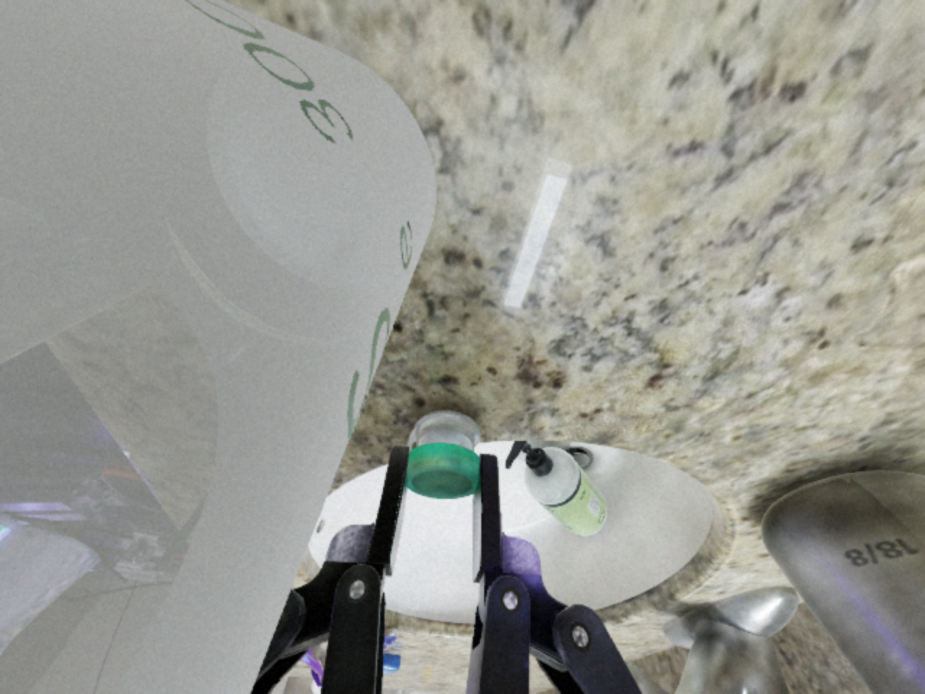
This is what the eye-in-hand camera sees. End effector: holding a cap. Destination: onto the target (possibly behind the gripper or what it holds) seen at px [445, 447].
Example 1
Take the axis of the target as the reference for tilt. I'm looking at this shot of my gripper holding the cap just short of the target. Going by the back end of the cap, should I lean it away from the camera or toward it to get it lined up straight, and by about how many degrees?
Toward the camera, 7°
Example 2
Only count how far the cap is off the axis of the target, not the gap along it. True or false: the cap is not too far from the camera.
True
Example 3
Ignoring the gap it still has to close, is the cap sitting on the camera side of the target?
Yes
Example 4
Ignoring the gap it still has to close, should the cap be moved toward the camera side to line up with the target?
No
